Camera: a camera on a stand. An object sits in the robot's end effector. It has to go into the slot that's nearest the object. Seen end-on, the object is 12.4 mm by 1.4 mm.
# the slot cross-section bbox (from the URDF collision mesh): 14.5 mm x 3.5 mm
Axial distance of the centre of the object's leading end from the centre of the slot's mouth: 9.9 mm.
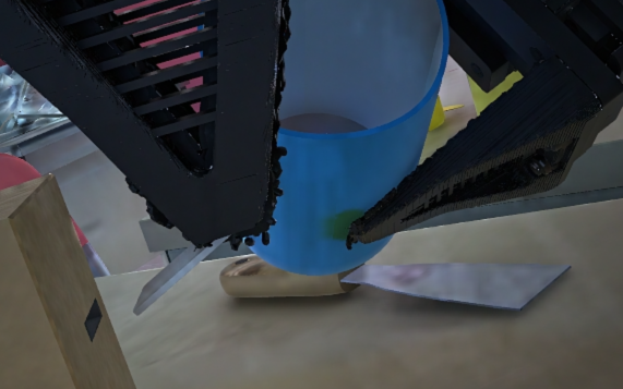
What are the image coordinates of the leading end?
(139, 301)
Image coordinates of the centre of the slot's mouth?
(93, 319)
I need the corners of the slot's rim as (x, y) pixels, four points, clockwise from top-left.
(95, 301), (100, 316), (92, 338), (85, 322)
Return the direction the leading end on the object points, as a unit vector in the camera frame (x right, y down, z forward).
[-0.72, 0.62, 0.31]
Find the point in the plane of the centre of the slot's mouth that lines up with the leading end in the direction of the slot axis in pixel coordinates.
(94, 316)
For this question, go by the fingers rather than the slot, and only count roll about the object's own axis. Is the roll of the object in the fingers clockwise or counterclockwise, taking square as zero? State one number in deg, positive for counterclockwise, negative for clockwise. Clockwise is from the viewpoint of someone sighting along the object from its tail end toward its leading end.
1
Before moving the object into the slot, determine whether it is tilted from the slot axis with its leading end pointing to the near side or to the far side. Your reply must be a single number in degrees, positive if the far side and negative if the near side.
18
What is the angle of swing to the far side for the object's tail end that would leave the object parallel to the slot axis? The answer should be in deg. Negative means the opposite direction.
18
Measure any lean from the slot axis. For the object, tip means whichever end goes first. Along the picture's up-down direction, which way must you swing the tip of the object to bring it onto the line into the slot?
Upward
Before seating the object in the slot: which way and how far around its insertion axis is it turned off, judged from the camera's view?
counterclockwise 5°
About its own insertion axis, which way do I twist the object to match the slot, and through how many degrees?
Clockwise, through 5 degrees.
